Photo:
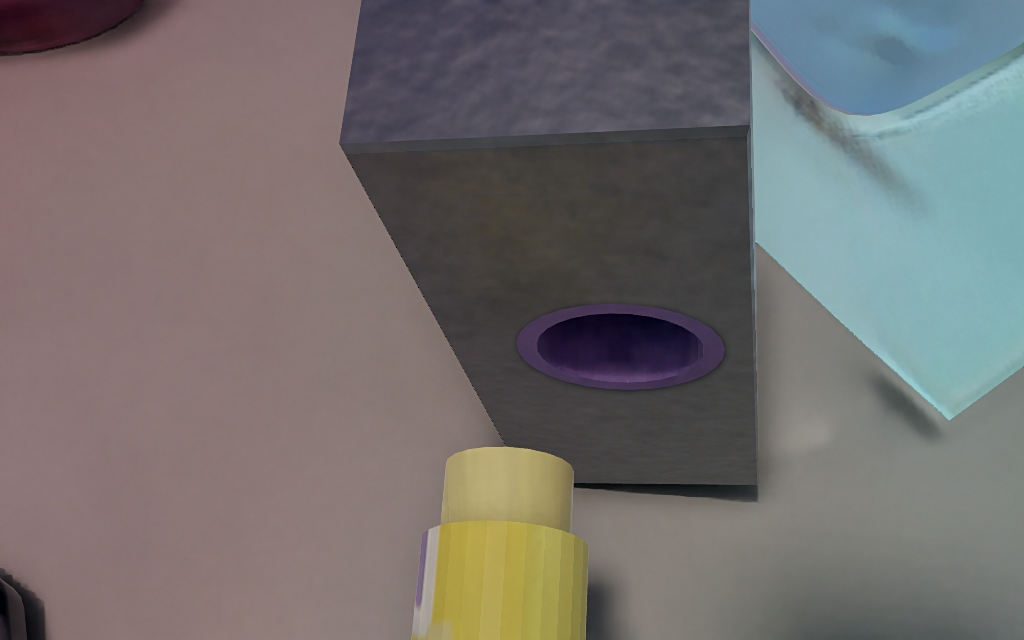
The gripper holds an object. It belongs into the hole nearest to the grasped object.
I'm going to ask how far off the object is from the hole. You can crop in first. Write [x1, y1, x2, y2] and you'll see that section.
[260, 70, 830, 640]
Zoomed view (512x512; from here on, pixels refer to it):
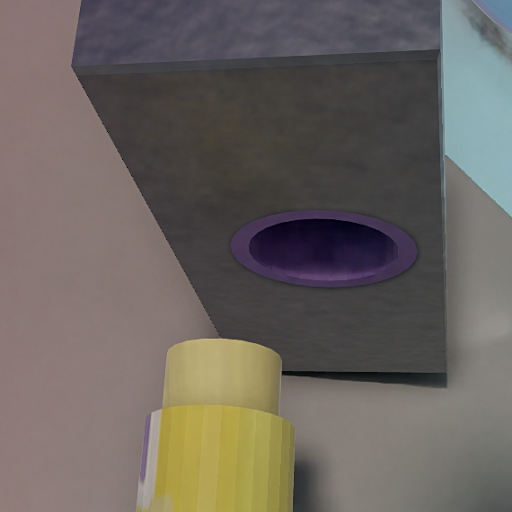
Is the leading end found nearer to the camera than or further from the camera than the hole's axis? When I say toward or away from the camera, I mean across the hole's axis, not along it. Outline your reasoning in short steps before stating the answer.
Leading end at (224, 357), hole at (323, 251)
Gap along the axis ≈ 16.2 mm
Pushed straight in, it lands at (232, 253)
Its miss has a component of 7.2 px further from the camera
Scale that way ≈ 2.79 px/mm
Offset = 7.2 / 2.79 = 2.6 mm
=> further
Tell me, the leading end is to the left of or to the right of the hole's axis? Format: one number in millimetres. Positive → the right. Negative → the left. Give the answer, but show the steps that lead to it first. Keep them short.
Leading end at (224, 357), hole at (323, 251)
Gap along the axis ≈ 16.2 mm
Pushed straight in, it lands at (232, 253)
Its miss has a component of 90.6 px to the left
Scale that way ≈ 6.85 px/mm
Offset = 90.6 / 6.85 = 13.2 mm
=> -13.2
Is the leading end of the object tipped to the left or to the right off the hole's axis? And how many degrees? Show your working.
Leading end at (224, 357)
10 mm back along its center line: (219, 427)
If it were straight, that would be at (219, 427)
The difference has a component of 0.7 px to the right
At about 7.27 px/mm, that's 0.7 / 7.27 = 0.1 mm
Its tail end leans asin(0.1 / 10) = 1° that way, so its leading end points to the left
=> 1° left
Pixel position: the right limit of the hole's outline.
(398, 255)
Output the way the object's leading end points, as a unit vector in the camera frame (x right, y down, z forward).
[0.06, -0.90, 0.43]
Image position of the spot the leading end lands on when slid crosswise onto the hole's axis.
(319, 357)
